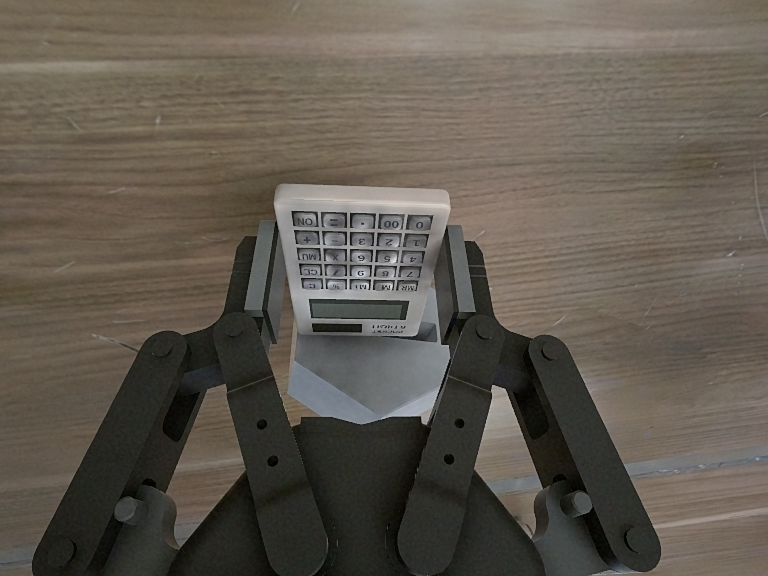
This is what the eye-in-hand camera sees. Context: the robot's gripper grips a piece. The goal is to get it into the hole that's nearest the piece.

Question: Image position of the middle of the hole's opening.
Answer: (380, 326)
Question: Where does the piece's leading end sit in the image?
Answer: (358, 328)
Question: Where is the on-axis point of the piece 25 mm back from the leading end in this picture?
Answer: (359, 300)
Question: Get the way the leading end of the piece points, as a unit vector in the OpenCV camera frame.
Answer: [-0.07, 0.56, 0.83]
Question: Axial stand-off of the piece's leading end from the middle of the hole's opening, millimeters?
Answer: 5.0 mm
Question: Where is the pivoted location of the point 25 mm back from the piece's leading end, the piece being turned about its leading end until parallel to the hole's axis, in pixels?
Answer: (370, 298)
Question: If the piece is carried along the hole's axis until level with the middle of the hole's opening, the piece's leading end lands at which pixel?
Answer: (355, 334)
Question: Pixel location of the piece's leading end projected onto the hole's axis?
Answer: (383, 320)
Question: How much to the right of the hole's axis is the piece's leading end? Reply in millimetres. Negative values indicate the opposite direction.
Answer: -9.3
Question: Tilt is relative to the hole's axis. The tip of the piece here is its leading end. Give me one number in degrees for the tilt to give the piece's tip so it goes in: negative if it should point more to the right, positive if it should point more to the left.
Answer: +9°
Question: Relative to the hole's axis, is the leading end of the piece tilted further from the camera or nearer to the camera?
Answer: Further
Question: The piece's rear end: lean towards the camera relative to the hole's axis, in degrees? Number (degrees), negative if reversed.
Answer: 7
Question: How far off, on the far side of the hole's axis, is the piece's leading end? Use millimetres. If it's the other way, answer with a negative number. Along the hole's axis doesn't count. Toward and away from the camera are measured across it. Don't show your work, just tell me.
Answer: -10.1
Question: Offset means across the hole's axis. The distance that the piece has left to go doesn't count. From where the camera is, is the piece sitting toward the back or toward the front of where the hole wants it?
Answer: front
